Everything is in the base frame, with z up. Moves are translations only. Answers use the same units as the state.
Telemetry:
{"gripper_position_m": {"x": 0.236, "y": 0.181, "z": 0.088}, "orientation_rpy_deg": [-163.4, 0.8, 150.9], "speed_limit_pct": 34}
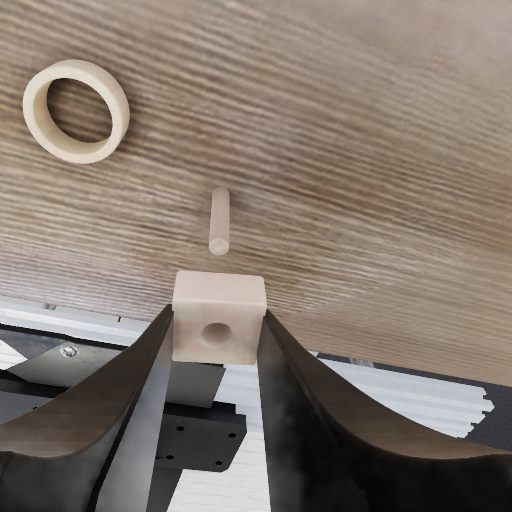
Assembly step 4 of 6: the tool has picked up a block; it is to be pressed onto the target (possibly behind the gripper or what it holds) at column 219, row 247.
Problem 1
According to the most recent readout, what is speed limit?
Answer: 34%
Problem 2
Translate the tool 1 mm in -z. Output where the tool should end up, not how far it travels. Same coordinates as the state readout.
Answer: {"x": 0.236, "y": 0.181, "z": 0.087}
